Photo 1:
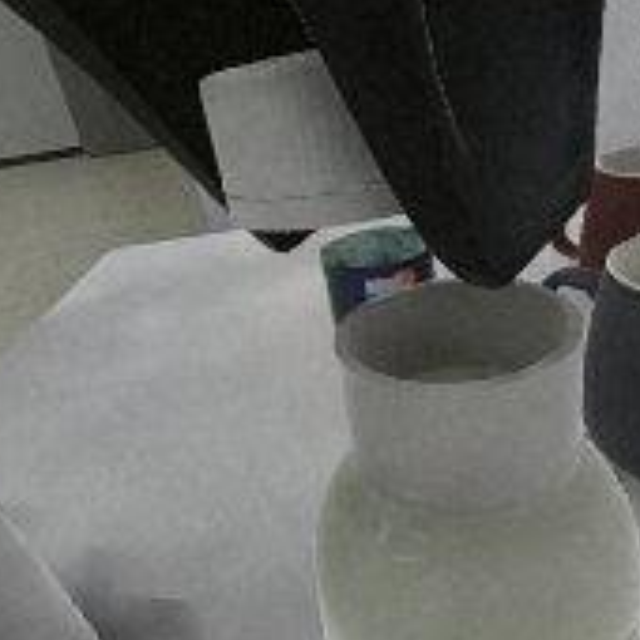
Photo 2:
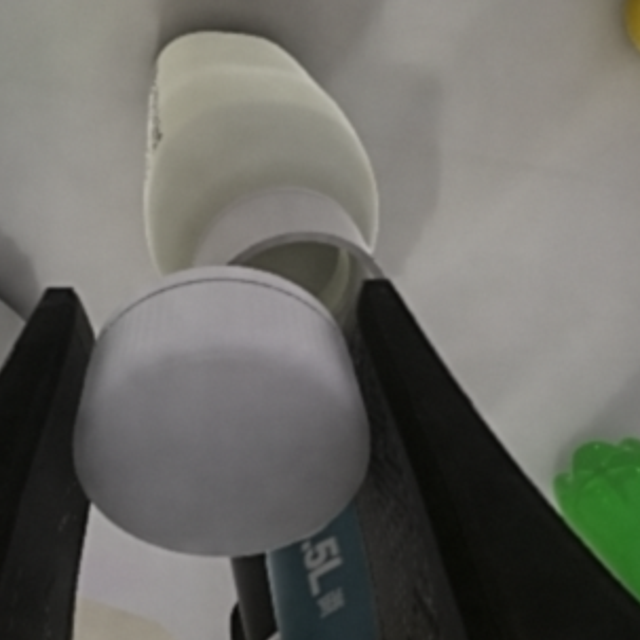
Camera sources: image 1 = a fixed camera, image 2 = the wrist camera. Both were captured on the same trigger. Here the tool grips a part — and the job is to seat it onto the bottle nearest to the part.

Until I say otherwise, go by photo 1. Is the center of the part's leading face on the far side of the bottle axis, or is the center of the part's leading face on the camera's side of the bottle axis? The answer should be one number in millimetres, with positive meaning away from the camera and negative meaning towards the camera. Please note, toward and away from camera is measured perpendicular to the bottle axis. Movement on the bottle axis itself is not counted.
11

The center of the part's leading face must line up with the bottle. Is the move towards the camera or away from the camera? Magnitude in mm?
11 mm towards

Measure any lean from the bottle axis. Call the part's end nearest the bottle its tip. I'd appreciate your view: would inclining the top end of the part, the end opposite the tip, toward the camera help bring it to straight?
Yes

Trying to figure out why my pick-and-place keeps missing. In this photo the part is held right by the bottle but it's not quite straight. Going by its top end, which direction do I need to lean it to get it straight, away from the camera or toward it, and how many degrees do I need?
Toward the camera, 4°

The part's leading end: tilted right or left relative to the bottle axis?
right

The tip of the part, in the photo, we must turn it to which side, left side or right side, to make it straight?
left
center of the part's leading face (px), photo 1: x=369, y=190
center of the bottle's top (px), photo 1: x=454, y=324
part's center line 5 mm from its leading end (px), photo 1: x=363, y=152
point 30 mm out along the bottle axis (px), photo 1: x=437, y=80
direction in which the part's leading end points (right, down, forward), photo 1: [0.18, 0.88, 0.45]
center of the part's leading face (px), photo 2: x=220, y=382
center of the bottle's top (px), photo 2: x=296, y=319
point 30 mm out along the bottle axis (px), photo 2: x=338, y=438
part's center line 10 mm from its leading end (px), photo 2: x=221, y=426
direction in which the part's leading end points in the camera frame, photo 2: [-0.02, -0.54, 0.84]
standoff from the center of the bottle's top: 17 mm
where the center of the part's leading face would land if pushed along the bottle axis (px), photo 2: x=211, y=322
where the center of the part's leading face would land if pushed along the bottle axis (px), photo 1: x=384, y=298

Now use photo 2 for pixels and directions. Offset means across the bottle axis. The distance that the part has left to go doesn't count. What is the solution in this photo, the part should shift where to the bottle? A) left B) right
B
